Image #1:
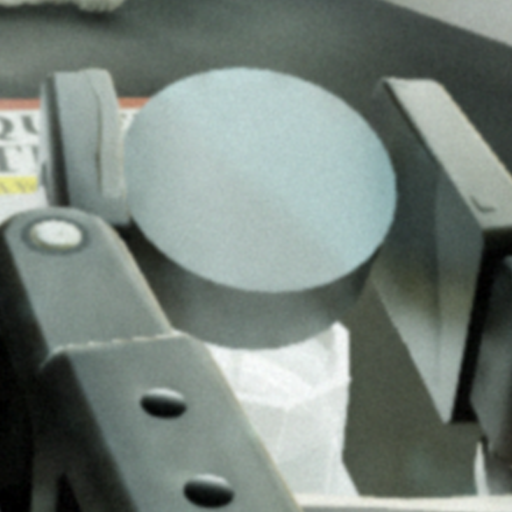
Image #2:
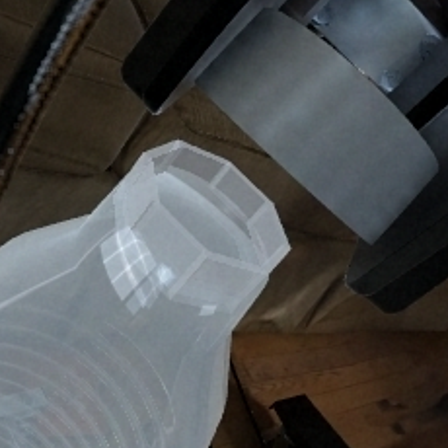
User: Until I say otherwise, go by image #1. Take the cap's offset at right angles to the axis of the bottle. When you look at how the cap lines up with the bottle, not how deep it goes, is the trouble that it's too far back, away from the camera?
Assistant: Yes

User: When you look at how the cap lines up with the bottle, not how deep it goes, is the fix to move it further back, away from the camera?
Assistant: No

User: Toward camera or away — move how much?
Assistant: 2.4 mm toward the camera.

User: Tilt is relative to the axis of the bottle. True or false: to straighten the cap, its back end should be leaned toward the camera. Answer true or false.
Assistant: false

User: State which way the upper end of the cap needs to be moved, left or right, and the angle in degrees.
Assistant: Left, 3 degrees

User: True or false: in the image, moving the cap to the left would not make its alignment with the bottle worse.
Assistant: False

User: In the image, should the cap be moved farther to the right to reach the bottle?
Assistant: Yes

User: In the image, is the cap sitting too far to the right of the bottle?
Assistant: No
